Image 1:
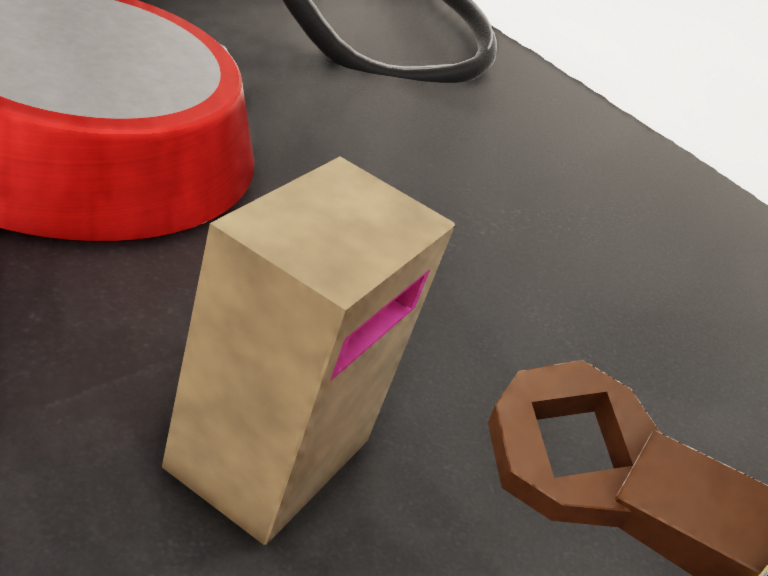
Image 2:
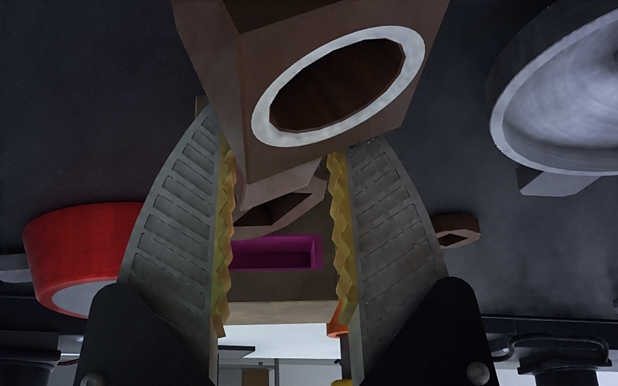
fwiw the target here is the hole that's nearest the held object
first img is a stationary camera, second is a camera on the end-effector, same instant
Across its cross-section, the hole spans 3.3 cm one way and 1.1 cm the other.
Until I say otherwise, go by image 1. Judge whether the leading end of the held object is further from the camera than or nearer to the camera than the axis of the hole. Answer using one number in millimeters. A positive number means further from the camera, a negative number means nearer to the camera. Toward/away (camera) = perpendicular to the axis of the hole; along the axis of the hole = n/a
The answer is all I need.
0.5
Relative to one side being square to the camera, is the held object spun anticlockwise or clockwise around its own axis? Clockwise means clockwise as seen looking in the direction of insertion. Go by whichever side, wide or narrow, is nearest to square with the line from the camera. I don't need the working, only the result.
clockwise
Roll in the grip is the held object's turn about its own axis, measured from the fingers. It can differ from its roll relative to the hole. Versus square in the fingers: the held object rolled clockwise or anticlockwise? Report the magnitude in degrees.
anticlockwise, 22°
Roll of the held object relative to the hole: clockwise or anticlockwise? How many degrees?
anticlockwise, 22°
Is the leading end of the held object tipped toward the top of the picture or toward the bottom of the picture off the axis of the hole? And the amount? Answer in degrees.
0°
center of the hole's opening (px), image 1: [383, 321]
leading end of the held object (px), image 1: [502, 397]
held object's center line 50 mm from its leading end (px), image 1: [714, 530]
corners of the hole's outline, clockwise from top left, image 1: [350, 336], [424, 275], [410, 309], [337, 373]
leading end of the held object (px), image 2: [264, 217]
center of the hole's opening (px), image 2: [265, 252]
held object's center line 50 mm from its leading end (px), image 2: [263, 136]
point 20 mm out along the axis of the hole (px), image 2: [265, 232]
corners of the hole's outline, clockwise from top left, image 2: [216, 237], [313, 236], [315, 267], [215, 269]
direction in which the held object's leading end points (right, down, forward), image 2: [-0.06, 0.39, 0.92]
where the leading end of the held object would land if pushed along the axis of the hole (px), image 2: [264, 251]
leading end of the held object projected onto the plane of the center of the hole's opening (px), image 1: [384, 321]
